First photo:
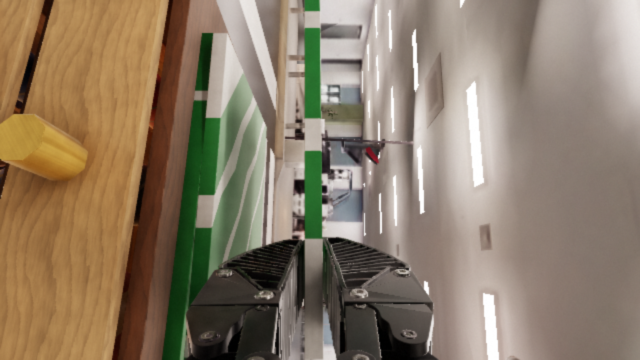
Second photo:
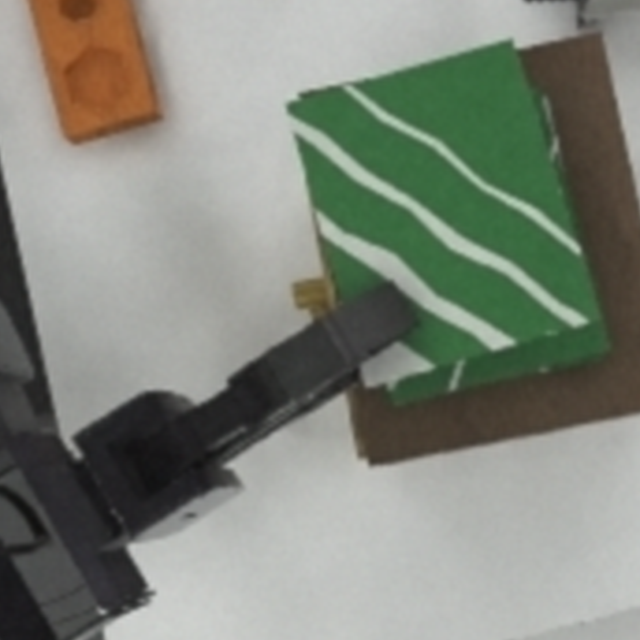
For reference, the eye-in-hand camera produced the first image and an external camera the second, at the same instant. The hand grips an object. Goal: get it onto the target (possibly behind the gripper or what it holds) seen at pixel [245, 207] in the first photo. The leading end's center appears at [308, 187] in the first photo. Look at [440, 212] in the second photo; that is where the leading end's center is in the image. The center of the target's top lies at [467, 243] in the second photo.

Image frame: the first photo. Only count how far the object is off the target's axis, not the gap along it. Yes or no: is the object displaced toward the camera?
Yes
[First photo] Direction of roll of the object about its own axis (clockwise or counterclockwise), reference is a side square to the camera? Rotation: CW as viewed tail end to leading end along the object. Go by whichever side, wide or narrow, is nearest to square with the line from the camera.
Clockwise
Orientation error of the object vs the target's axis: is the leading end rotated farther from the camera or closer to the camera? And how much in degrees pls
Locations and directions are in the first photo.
Closer, 1°
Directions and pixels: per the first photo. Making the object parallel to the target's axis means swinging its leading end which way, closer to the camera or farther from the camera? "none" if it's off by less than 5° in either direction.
none
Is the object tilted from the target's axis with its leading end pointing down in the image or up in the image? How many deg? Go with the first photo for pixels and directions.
Down, 1°
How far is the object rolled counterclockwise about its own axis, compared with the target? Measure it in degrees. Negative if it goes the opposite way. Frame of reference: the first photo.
2
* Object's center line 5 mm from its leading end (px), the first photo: [317, 187]
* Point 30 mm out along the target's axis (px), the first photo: [295, 208]
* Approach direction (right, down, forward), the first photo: [-1.00, -0.01, 0.02]
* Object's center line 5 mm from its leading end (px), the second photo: [440, 209]
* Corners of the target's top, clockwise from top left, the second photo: [326, 139], [540, 85], [611, 350], [392, 405]
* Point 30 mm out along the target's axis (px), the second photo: [466, 230]
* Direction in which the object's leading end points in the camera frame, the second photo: [0.01, 0.12, 0.99]
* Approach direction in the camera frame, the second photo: [0.02, 0.10, 1.00]
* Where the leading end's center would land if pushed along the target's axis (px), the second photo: [443, 230]
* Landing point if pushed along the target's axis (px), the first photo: [242, 186]
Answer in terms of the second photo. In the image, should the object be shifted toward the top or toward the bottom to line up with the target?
Toward the bottom
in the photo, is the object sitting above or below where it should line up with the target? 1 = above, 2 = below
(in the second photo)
1
